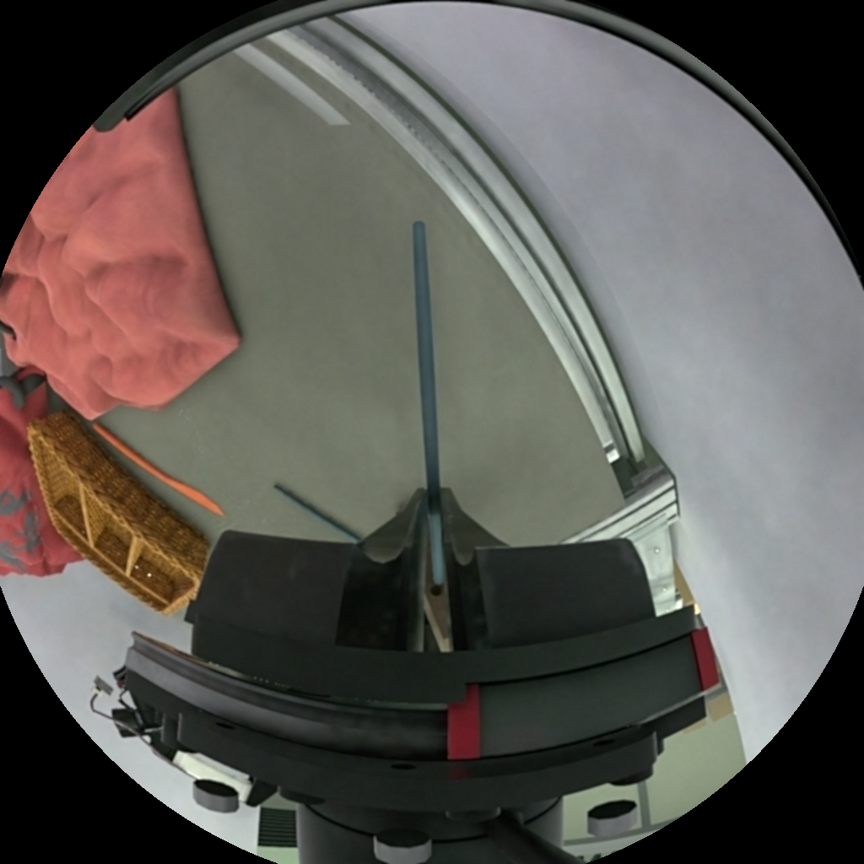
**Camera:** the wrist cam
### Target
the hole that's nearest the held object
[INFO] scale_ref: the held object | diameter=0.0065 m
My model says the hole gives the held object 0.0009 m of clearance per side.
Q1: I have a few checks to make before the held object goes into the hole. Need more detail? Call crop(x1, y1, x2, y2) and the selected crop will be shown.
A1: crop(380, 520, 480, 620)
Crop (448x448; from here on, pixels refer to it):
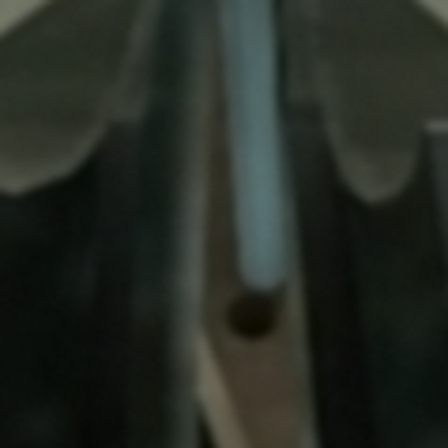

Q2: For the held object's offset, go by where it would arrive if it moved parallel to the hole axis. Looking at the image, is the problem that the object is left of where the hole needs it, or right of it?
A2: It's right of it.

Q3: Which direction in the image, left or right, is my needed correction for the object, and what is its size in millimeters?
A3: Left, 2 mm

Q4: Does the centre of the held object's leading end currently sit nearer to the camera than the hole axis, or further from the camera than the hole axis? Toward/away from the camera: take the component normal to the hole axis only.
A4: Further

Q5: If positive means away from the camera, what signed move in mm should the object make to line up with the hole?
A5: -6 mm

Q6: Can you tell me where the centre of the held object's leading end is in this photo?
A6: (264, 271)

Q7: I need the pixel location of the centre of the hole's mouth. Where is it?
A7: (252, 316)

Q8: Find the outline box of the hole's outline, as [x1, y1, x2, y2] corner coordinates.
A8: [224, 292, 281, 341]

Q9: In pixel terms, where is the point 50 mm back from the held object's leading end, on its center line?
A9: (253, 80)

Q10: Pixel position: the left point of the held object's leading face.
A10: (242, 273)

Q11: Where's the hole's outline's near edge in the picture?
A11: (254, 341)

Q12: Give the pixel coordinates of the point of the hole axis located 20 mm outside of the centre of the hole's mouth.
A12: (248, 253)

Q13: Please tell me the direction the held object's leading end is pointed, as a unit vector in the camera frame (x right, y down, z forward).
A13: [0.04, 0.82, 0.58]

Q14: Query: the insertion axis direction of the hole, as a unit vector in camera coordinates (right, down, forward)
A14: [0.04, 0.82, 0.57]

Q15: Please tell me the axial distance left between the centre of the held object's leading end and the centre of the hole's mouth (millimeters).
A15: 3 mm

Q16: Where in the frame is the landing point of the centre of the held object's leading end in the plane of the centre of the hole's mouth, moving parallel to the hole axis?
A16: (265, 280)
